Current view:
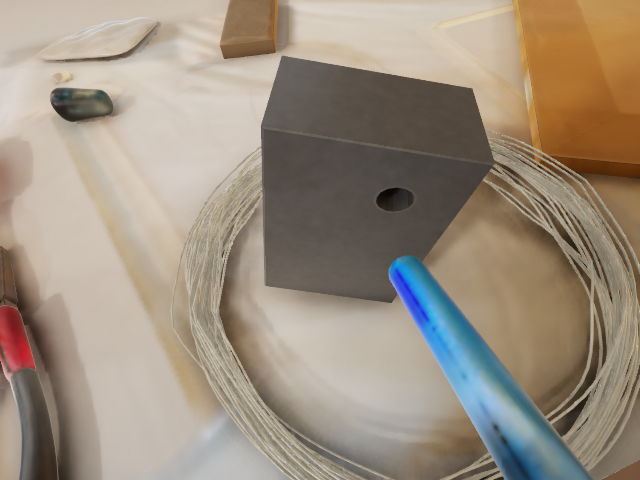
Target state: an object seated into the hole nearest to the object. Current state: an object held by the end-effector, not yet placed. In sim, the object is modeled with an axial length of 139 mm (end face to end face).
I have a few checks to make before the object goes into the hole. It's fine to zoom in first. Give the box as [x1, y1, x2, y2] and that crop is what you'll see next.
[270, 80, 570, 380]
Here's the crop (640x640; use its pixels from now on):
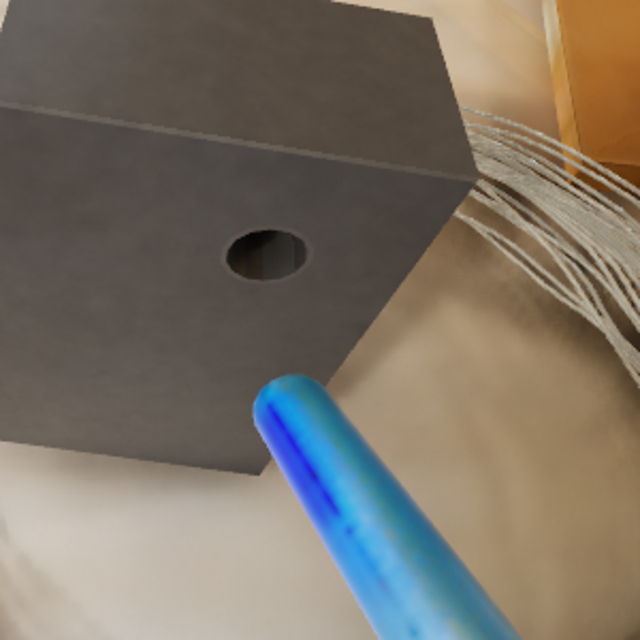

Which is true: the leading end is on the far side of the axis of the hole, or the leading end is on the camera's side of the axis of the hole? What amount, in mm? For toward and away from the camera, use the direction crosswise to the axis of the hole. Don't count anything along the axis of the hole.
camera's side, 2.9 mm

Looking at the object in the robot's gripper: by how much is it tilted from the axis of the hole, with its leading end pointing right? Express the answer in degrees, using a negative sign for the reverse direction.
-18

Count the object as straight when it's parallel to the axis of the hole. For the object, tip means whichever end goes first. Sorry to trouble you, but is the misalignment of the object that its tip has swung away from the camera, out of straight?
Yes

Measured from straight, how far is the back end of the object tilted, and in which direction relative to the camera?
25°, toward the camera

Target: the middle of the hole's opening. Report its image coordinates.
(266, 256)

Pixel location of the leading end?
(283, 397)

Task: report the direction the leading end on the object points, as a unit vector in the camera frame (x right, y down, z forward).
[-0.14, -0.46, 0.88]

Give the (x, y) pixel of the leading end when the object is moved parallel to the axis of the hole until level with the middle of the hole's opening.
(274, 241)

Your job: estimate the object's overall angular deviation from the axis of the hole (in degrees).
30°
